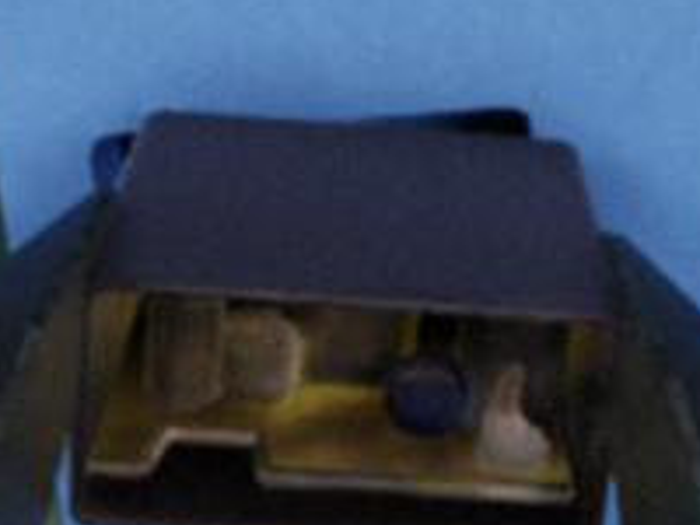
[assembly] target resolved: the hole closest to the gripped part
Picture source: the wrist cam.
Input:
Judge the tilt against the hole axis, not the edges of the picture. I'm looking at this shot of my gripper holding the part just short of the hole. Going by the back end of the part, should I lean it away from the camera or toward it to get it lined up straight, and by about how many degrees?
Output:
Away from the camera, 4°

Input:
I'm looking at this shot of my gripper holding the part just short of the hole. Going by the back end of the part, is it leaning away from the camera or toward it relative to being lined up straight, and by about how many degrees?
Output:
Toward the camera, 4°

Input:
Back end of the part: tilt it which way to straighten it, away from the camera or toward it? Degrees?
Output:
Away from the camera, 4°

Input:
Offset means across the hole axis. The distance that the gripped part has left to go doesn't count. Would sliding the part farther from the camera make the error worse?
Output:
No

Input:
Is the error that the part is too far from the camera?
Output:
No

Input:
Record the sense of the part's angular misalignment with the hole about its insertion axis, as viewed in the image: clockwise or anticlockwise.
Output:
clockwise

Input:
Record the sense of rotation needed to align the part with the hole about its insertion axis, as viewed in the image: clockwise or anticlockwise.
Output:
anticlockwise

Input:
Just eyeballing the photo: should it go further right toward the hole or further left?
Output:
It should go further left.

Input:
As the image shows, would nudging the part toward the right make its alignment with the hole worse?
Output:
Yes

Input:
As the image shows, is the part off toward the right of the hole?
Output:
Yes
